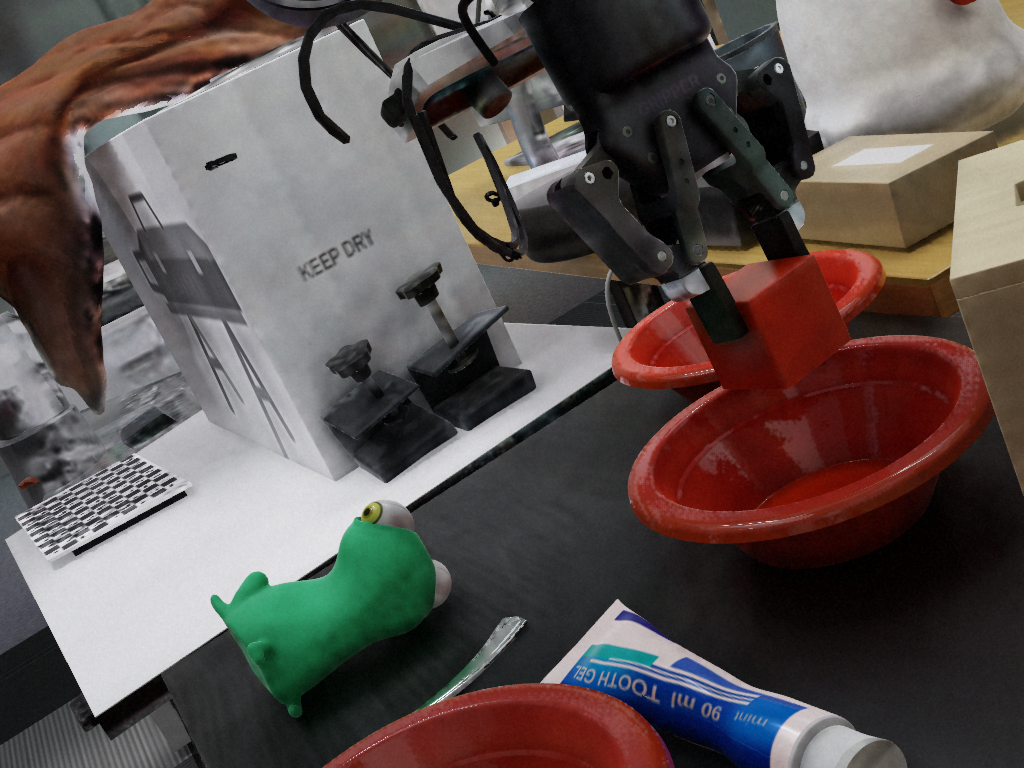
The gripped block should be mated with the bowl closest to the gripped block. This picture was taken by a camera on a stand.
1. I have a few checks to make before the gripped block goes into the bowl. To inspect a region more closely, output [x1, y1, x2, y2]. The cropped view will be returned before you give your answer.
[534, 190, 1024, 680]
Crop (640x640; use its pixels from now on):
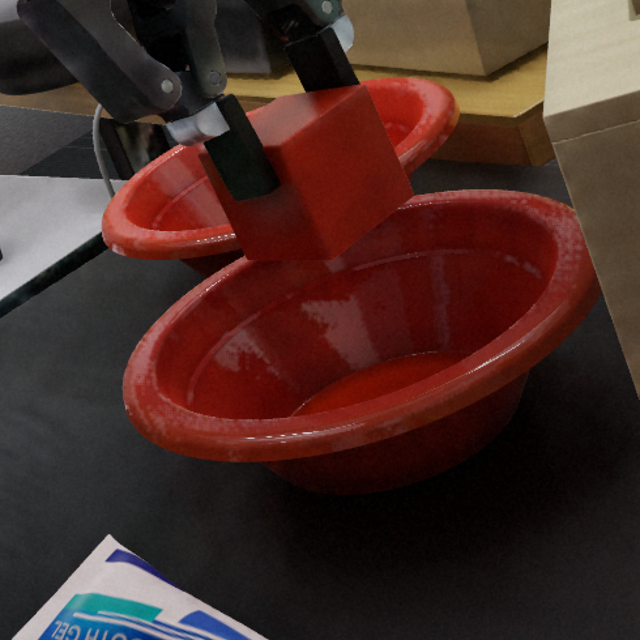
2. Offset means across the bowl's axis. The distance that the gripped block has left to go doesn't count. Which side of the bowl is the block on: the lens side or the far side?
the far side
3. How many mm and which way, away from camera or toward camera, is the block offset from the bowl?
18.8 mm away from the camera.
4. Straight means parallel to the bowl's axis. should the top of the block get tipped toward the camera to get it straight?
yes
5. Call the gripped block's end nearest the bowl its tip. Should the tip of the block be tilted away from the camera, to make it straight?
Yes
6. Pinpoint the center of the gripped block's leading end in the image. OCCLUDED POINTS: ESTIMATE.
x=329, y=229
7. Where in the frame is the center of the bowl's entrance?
x=347, y=303
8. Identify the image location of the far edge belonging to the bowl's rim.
x=320, y=232
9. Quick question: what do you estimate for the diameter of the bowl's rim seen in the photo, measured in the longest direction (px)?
418 px
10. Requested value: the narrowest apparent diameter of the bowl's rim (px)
176 px
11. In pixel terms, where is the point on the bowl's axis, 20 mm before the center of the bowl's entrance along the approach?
x=328, y=255
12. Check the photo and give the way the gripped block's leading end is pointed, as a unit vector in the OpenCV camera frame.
[0.45, 0.86, 0.24]
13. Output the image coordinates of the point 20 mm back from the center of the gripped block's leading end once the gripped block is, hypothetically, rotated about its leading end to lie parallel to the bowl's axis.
x=310, y=181
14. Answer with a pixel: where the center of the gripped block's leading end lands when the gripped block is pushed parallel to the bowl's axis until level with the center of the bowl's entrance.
x=350, y=280
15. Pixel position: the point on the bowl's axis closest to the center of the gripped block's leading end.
x=327, y=251
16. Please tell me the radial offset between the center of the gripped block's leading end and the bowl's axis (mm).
19.2 mm
